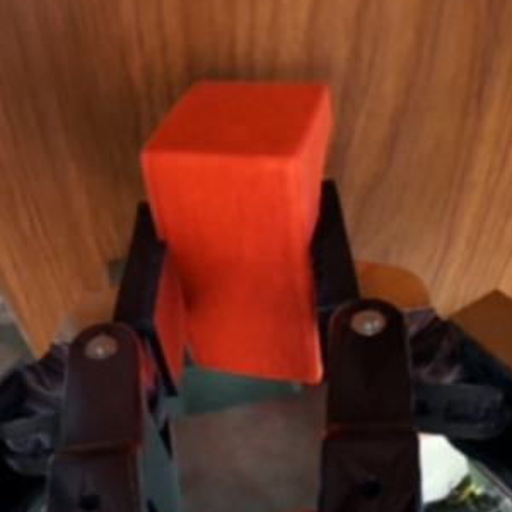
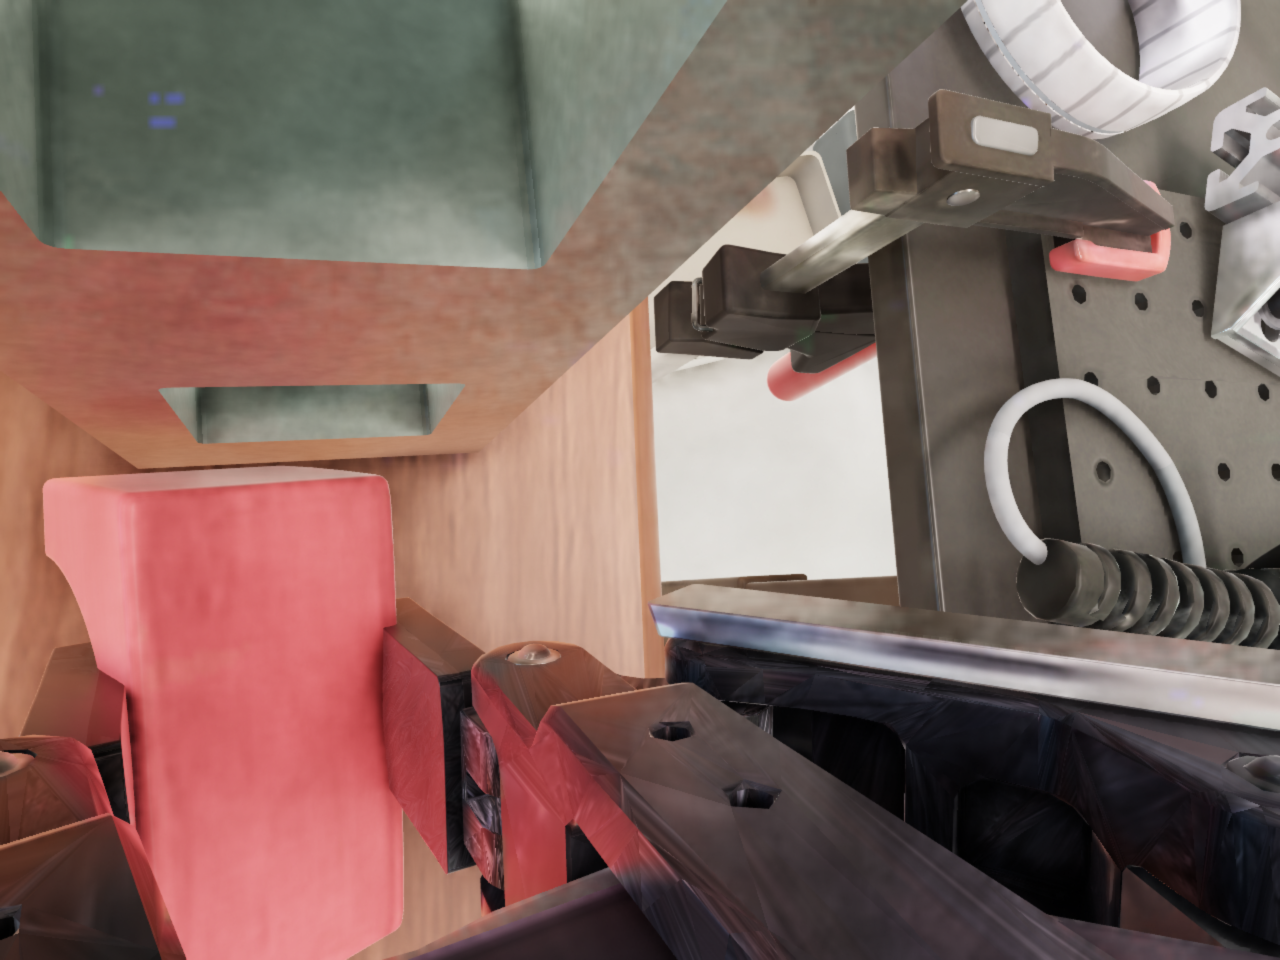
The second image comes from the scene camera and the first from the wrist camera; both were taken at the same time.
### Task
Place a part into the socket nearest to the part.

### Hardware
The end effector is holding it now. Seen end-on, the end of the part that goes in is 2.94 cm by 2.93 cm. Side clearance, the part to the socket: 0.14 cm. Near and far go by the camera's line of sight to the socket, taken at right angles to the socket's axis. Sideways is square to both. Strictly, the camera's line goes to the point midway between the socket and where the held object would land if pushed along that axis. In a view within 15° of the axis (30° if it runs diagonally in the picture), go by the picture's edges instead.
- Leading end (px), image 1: [271, 332]
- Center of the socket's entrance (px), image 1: [223, 348]
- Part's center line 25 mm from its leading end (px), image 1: [259, 255]
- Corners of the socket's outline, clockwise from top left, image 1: [152, 309], [273, 283], [303, 390], [168, 418]
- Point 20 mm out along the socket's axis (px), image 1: [212, 308]
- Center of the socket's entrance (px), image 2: [321, 416]
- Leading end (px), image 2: [218, 474]
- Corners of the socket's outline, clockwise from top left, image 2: [154, 387], [466, 383], [431, 435], [198, 444]
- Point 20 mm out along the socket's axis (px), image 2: [332, 569]
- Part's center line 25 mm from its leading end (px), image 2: [229, 675]
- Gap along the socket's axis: 7 mm
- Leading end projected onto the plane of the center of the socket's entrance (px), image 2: [215, 414]
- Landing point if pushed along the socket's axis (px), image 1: [273, 346]
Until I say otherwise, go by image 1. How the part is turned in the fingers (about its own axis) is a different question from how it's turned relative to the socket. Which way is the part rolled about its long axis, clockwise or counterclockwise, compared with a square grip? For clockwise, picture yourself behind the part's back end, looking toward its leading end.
Clockwise
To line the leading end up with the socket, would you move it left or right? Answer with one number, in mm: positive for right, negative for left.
-12
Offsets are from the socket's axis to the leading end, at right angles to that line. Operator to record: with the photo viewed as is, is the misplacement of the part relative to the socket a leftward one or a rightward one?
Rightward
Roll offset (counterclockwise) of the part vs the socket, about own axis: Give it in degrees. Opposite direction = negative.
-26.7
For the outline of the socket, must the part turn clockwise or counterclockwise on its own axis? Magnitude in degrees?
26.7° counterclockwise
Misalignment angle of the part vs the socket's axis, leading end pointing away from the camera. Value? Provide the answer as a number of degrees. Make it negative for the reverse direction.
-12.6
